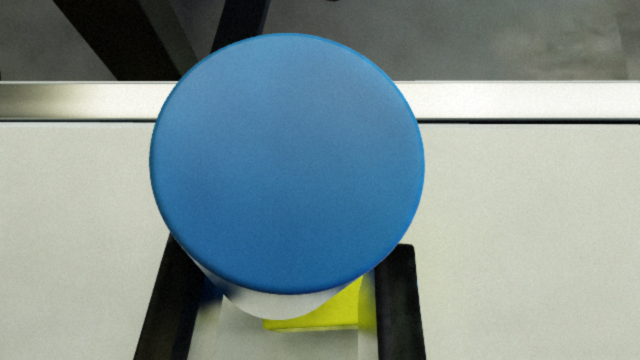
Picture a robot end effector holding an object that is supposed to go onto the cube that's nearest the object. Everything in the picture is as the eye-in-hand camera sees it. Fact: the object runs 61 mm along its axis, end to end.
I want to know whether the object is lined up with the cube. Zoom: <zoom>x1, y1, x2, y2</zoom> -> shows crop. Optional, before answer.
<zoom>140, 0, 500, 360</zoom>
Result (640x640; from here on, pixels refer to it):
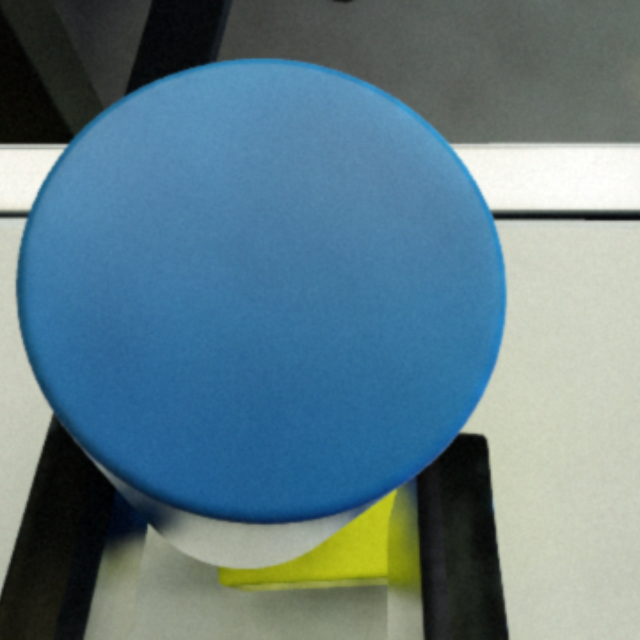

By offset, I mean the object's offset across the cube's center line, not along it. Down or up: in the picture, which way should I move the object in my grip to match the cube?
down

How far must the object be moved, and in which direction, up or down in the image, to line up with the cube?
2.2 mm down

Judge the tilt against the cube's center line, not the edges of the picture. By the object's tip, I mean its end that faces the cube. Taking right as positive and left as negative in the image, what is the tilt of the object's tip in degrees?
-7.1°

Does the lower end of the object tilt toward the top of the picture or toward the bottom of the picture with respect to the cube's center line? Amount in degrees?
Up, 1.1°

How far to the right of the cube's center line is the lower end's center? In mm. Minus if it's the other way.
-9.5

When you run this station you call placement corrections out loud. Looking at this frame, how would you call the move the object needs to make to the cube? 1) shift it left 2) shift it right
2

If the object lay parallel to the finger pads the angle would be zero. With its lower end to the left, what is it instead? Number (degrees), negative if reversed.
3.1

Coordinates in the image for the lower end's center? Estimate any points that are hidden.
(247, 441)

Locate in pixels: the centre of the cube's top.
(325, 465)

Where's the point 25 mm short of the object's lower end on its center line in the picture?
(255, 399)

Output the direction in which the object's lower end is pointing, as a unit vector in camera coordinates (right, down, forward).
[-0.10, 0.29, 0.95]

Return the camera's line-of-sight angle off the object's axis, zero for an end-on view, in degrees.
9.5°

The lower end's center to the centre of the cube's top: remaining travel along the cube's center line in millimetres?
Unclear from nearly end-on: roughly 0 to 7 mm. A look from the side would settle it.

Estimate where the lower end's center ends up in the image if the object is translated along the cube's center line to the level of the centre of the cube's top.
(251, 448)

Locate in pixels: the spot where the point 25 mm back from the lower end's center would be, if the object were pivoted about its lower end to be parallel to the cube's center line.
(224, 394)

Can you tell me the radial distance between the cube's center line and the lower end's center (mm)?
9.7 mm
